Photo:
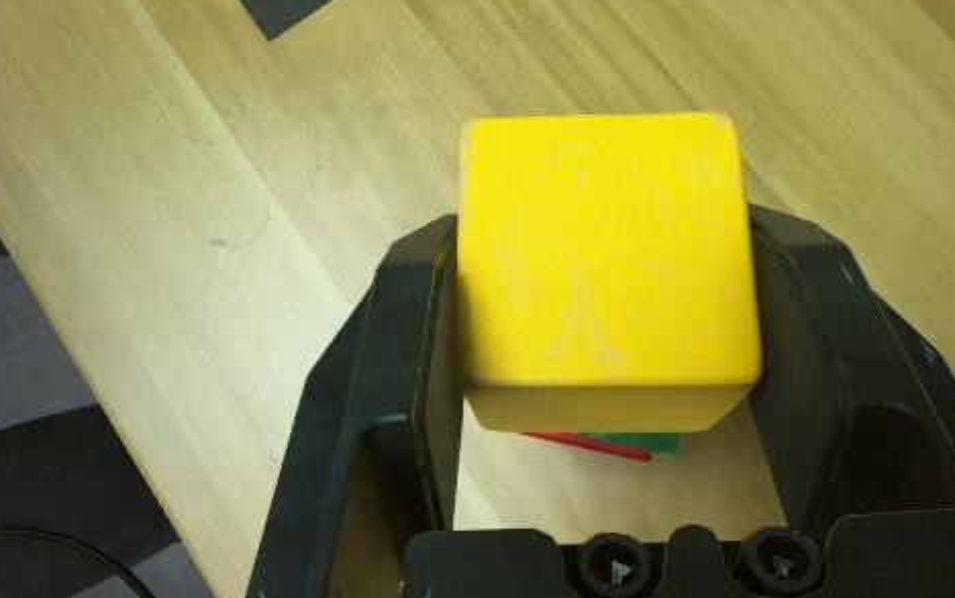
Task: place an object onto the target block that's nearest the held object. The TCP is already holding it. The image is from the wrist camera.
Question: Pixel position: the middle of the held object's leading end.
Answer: (589, 324)
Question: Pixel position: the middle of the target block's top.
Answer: (606, 350)
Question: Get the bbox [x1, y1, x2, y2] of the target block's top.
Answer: [501, 248, 711, 458]
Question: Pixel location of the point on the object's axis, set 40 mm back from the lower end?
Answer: (603, 240)
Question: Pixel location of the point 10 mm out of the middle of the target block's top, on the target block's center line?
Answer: (609, 345)
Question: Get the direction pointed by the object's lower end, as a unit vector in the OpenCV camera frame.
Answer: [0.07, 0.32, 0.95]
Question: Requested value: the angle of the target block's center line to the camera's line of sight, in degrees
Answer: 6.8°
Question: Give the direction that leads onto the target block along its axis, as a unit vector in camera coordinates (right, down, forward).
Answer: [0.09, 0.17, 0.98]
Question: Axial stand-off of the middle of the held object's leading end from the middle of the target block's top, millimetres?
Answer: Hard to tell when looking along the axis: about 18 to 37 mm. A side view would settle it.
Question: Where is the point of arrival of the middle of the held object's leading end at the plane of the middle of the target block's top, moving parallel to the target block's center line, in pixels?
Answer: (585, 345)
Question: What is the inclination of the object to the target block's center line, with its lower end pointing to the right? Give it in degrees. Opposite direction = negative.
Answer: -1.2
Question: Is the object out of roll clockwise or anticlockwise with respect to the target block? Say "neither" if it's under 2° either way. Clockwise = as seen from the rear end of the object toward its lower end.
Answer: Anticlockwise
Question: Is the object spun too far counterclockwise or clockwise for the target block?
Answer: Counterclockwise
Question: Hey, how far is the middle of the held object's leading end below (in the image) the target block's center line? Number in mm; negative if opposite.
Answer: -1.1
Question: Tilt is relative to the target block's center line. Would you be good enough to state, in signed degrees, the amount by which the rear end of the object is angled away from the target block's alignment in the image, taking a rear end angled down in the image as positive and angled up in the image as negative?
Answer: -8.7°
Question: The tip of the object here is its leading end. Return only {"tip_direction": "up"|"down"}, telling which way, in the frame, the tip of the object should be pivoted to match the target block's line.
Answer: {"tip_direction": "up"}
